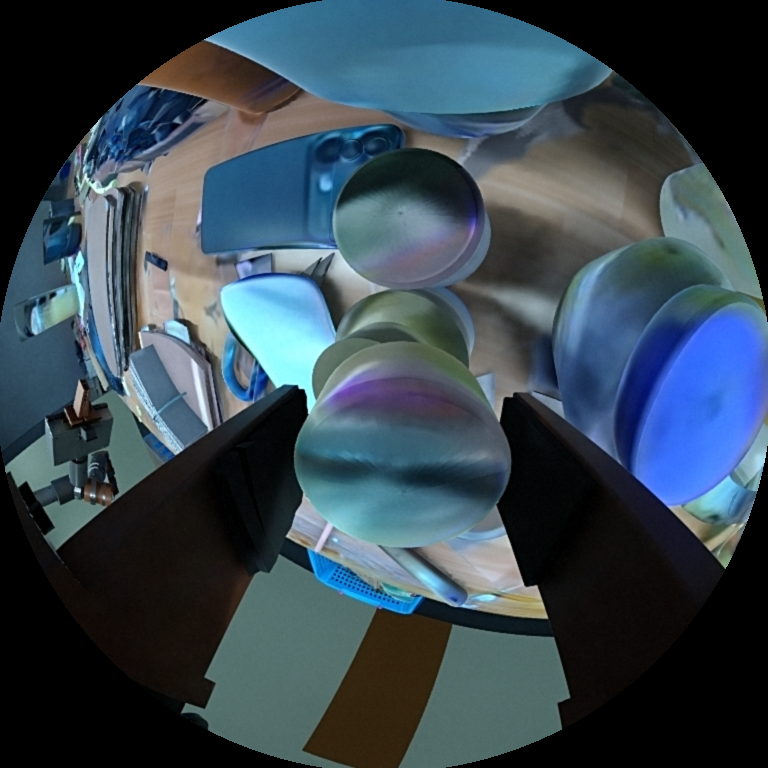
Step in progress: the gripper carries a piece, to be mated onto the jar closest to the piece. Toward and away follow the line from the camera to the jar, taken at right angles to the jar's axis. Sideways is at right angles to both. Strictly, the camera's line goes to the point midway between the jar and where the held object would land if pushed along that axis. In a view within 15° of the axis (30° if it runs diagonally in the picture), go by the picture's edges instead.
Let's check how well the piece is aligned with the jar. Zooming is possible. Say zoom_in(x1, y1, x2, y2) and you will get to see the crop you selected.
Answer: zoom_in(220, 210, 610, 600)
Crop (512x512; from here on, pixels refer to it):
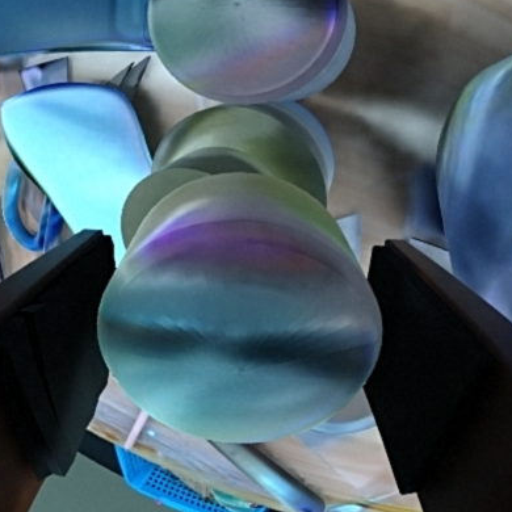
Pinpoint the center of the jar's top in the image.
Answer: (192, 247)
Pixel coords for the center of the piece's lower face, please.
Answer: (240, 288)
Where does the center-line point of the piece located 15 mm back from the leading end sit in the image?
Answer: (239, 337)
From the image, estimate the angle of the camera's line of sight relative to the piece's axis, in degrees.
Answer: 34
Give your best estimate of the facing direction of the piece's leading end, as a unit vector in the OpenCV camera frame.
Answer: [0.08, -0.41, 0.91]
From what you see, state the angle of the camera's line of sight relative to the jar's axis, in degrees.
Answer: 38
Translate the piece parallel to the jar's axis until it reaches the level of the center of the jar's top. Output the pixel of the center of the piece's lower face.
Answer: (249, 270)
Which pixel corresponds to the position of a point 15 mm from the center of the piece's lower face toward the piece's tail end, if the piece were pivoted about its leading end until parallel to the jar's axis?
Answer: (215, 336)
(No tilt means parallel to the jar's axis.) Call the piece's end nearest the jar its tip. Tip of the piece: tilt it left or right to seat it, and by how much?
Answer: Right by 13°
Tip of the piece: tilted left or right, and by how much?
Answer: Left by 13°
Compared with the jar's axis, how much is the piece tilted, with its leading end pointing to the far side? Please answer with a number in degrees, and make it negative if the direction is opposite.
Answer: 9
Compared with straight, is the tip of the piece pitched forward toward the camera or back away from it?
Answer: The tip is pitched back away from the camera.
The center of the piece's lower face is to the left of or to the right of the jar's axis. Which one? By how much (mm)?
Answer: 13.6 mm right
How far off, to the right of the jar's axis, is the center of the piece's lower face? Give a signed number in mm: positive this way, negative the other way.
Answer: 13.6
